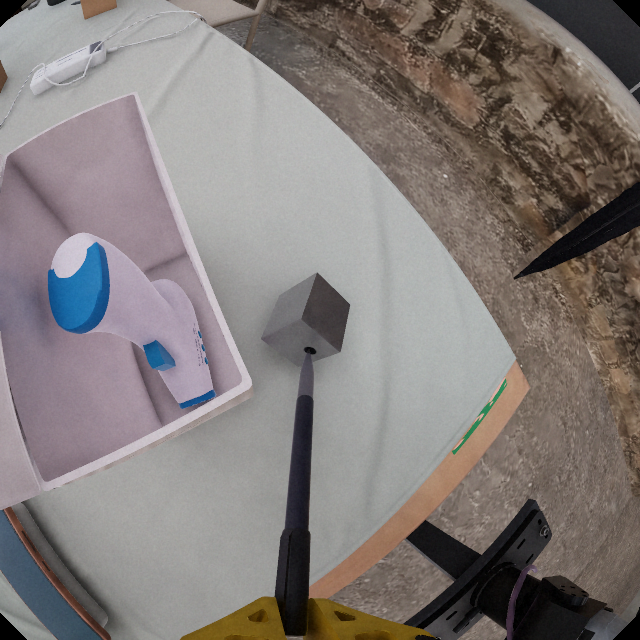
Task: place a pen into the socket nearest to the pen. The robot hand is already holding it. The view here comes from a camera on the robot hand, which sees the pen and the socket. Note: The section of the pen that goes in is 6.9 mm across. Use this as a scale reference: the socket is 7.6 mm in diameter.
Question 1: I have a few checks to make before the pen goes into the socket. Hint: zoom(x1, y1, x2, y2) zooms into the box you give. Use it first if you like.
zoom(250, 310, 350, 410)
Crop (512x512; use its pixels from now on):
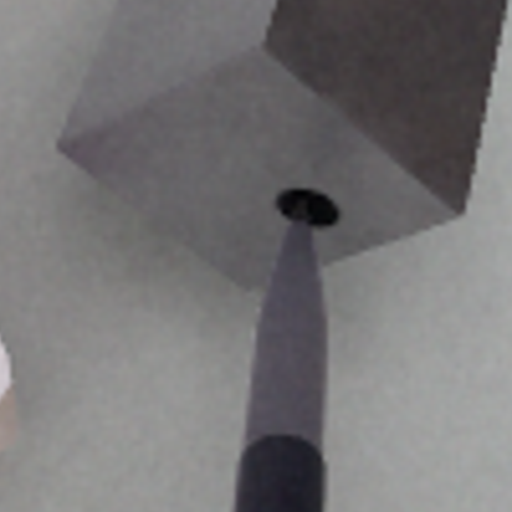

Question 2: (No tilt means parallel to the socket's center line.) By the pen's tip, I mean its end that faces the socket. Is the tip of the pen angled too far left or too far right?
Too far left

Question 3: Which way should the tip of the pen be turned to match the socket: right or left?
Right

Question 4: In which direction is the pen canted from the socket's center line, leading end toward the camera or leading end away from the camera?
Away

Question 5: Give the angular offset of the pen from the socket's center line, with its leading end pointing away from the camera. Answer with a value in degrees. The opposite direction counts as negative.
18.5
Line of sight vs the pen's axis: 37.9°
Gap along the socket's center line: 3.0 mm
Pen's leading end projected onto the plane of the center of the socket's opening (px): (306,184)
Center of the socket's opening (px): (307,208)

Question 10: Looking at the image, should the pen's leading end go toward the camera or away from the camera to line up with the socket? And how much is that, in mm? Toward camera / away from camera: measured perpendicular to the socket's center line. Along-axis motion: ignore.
4.9 mm away

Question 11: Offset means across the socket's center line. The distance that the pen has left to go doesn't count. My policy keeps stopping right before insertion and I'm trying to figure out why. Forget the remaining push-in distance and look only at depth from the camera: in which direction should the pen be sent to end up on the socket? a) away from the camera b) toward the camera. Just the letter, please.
a
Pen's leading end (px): (300,204)
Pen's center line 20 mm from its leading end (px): (292,317)
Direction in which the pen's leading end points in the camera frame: [0.02, -0.53, 0.85]
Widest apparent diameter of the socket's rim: 63 px
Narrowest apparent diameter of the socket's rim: 35 px

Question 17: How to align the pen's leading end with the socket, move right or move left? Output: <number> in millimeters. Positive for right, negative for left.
0.9
